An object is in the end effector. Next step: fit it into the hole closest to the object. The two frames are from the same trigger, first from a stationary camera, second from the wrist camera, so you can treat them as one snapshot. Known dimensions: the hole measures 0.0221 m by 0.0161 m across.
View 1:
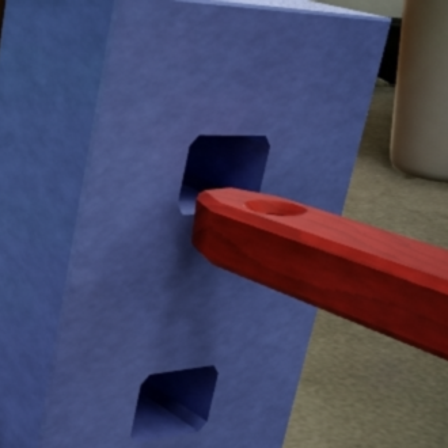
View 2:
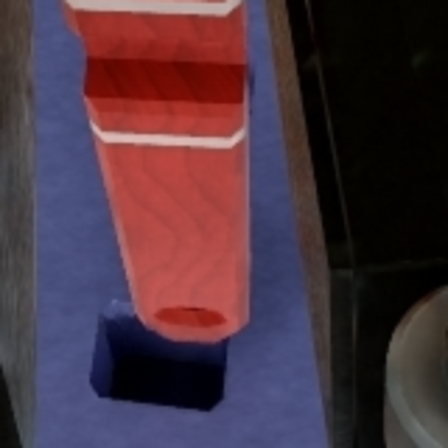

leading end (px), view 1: x=208, y=216
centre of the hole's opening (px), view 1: x=224, y=174
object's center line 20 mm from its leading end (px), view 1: x=282, y=243
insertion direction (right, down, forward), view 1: [-0.54, -0.36, 0.76]
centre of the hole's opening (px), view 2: x=160, y=354
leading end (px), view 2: x=195, y=307
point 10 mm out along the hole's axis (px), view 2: x=156, y=335
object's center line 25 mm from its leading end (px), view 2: x=190, y=263
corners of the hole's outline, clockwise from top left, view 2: x=101, y=299, x=231, y=314, x=221, y=413, x=87, y=395
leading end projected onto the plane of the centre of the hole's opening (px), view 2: x=196, y=313
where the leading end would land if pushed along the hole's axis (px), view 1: x=197, y=211

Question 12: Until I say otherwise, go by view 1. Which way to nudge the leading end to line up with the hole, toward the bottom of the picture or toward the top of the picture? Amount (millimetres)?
8.8 mm up

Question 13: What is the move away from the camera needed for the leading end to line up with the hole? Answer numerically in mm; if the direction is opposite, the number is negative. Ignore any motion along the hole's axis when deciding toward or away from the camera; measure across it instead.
2.7

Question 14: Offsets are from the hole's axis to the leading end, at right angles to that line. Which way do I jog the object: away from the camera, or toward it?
away

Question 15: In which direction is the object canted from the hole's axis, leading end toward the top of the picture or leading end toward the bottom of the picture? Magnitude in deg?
3 degrees down

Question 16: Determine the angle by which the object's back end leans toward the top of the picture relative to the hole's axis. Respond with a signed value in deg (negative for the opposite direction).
3

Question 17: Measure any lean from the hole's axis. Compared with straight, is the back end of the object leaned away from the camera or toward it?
Toward the camera

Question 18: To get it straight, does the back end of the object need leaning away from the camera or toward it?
Away from the camera

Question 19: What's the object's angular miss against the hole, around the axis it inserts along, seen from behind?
3 degrees counterclockwise
